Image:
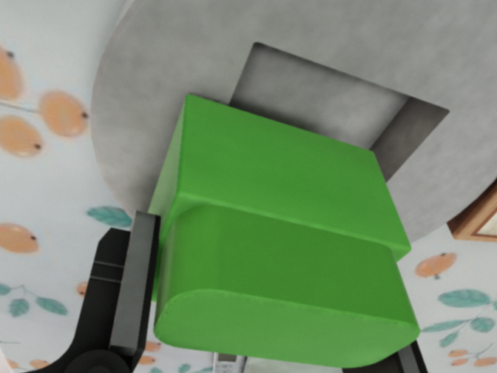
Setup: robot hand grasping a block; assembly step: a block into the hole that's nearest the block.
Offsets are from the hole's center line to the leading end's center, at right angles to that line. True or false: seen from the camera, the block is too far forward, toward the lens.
False
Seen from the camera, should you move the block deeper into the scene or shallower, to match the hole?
Shallower
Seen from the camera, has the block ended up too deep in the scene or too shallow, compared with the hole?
Too deep
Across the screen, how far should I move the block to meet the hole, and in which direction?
21 mm to the right
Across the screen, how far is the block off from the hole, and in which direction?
21 mm to the left
